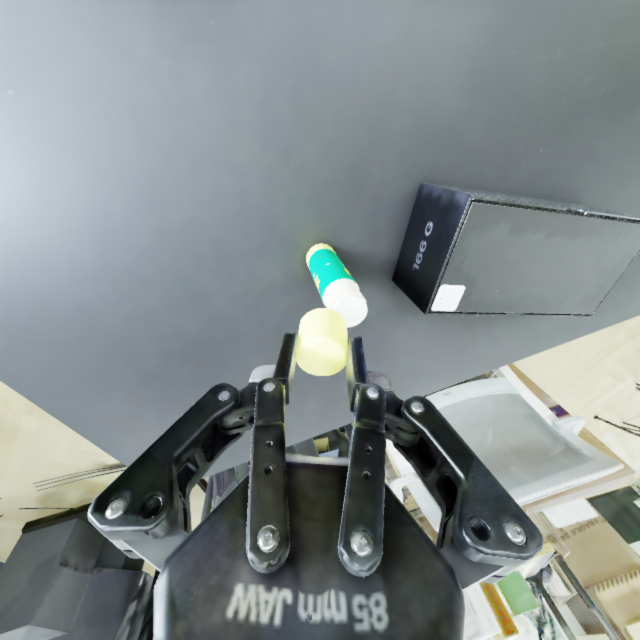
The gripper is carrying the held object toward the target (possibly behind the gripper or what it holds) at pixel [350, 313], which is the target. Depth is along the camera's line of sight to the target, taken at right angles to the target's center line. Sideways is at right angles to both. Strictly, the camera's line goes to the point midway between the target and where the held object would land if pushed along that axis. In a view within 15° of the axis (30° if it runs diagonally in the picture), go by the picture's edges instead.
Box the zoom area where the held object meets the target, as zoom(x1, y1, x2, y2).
zoom(240, 230, 420, 410)
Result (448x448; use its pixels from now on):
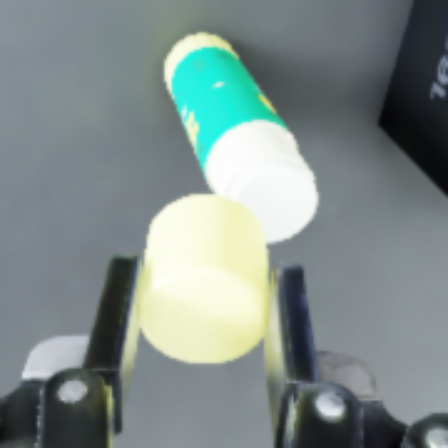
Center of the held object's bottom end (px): [207, 242]
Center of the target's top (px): [275, 206]
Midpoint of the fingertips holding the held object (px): [204, 288]
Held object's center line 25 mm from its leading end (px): [203, 308]
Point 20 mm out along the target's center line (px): [297, 246]
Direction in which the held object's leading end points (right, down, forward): [0.04, -0.60, 0.80]
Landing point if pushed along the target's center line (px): [199, 221]
